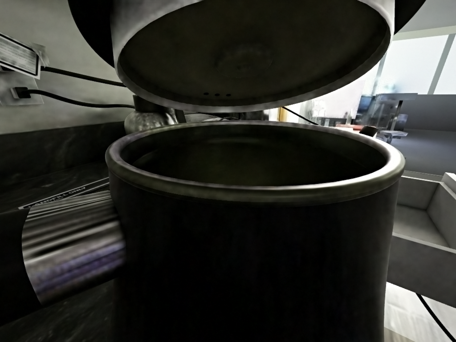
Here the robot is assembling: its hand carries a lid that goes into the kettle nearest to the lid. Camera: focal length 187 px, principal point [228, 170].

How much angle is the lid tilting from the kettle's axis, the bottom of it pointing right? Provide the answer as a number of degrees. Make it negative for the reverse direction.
5

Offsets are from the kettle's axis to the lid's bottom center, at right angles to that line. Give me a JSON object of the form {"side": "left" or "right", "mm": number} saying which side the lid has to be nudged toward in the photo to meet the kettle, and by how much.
{"side": "right", "mm": 0.8}

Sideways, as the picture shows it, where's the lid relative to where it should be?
Too far left

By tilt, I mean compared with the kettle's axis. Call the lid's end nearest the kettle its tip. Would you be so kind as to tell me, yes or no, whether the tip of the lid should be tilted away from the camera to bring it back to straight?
Yes

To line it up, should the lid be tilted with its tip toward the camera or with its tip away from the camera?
Tilt it 17° with its tip away from the camera.
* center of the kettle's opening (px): [245, 134]
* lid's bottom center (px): [244, 87]
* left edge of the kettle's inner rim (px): [137, 133]
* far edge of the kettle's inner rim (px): [245, 120]
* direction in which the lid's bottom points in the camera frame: [0.06, 1.00, 0.08]
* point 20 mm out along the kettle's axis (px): [248, 67]
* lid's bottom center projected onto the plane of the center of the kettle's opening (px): [243, 134]
